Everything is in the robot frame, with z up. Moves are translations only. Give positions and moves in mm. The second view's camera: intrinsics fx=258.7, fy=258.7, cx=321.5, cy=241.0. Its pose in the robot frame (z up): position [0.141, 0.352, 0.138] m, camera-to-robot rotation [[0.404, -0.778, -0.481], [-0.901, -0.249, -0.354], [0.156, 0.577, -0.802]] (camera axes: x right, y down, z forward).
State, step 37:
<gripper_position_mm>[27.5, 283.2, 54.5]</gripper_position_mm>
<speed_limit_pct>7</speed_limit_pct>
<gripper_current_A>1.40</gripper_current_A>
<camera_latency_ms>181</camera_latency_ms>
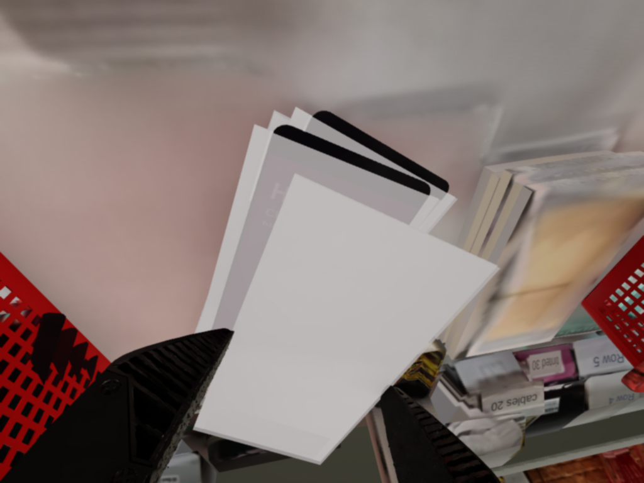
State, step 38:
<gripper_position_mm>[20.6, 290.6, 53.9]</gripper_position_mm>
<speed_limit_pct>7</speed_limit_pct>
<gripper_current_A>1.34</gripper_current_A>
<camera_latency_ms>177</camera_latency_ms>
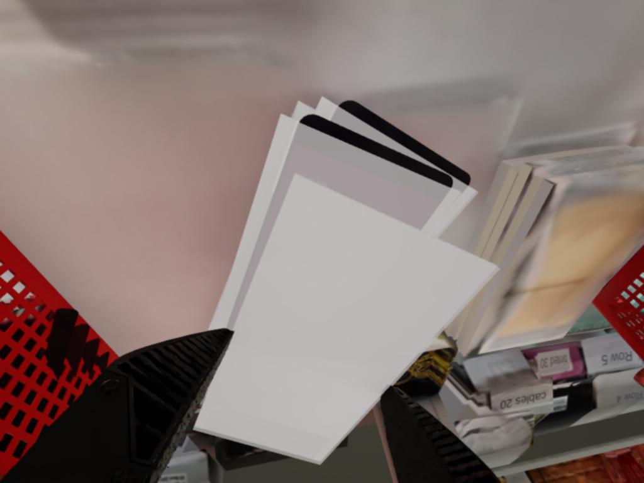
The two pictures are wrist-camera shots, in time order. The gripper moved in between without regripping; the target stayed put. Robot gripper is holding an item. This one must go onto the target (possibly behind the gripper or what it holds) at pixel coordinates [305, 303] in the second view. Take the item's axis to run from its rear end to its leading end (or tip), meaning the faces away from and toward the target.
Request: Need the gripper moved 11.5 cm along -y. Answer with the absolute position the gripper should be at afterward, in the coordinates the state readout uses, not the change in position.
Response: [20.6, 175.6, 53.9]

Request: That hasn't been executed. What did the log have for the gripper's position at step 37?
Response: [27.5, 283.2, 54.5]

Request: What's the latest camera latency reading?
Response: 177 ms
